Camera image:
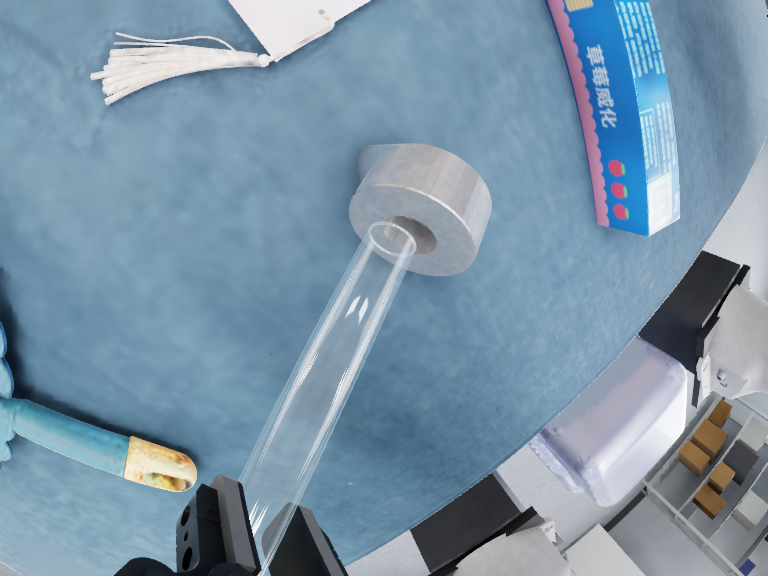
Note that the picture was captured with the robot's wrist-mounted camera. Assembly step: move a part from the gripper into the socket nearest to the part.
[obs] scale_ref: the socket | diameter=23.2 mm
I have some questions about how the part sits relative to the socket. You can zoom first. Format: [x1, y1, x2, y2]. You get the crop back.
[230, 200, 520, 490]
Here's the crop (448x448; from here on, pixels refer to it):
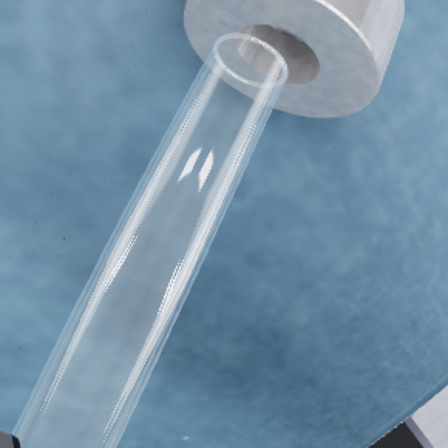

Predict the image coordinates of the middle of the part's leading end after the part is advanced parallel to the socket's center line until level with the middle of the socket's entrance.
(258, 45)

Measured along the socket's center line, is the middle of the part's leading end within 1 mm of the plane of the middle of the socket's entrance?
No

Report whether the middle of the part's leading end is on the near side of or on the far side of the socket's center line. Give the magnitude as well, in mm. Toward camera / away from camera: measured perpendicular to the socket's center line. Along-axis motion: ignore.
Near side, 0.4 mm

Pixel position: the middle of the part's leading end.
(251, 59)

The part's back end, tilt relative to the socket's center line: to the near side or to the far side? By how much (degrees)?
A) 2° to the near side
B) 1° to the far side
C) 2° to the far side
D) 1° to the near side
A

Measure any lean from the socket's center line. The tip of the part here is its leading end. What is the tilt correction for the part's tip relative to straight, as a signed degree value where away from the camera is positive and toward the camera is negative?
-2°

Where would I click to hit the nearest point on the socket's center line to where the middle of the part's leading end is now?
(269, 70)

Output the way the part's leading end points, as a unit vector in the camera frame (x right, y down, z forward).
[0.39, -0.81, 0.44]

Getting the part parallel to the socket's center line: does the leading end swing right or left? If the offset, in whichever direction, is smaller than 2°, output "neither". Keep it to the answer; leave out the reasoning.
neither

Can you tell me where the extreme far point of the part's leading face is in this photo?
(242, 78)

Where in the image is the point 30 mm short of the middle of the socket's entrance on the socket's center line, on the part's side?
(229, 152)

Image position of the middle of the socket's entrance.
(277, 55)

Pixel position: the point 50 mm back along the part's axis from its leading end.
(163, 235)
